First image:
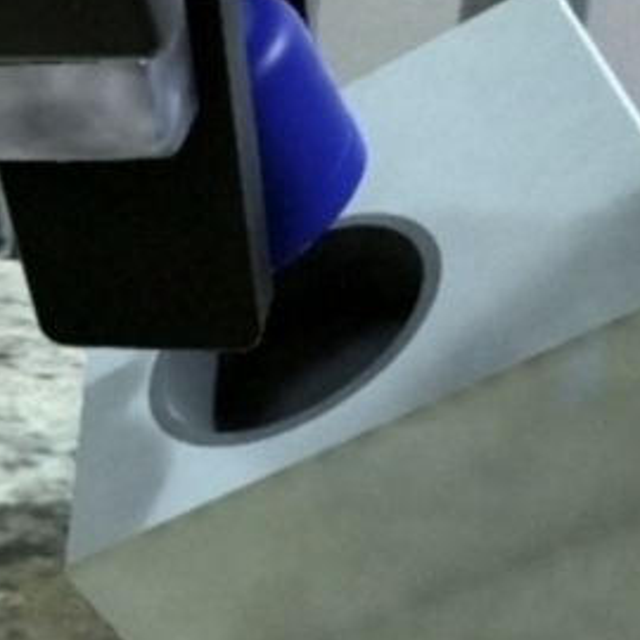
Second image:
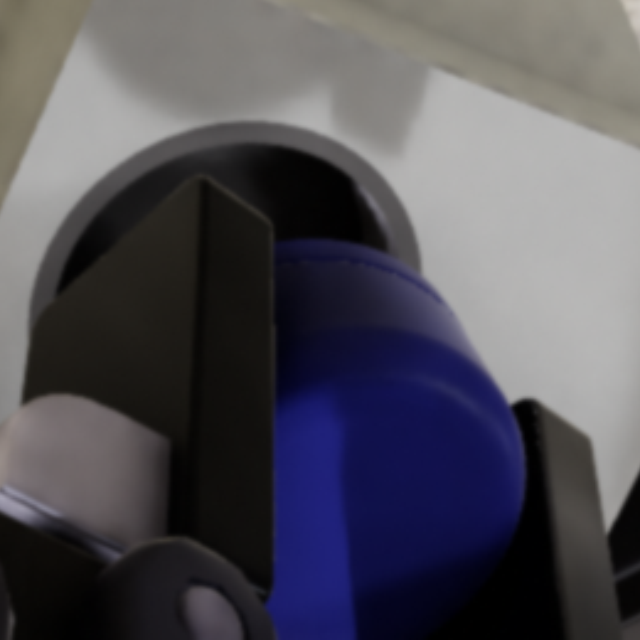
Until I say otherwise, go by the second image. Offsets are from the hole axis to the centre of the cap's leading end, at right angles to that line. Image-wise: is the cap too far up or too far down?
Too far down
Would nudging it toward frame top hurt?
No
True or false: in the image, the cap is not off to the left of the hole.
True
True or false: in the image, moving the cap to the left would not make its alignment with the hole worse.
True
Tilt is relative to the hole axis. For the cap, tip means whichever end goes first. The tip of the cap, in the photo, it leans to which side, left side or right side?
right
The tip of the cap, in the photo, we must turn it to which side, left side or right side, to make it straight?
left
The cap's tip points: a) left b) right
b
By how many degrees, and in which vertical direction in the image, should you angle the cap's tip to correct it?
3° down
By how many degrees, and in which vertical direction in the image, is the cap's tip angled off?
3° up
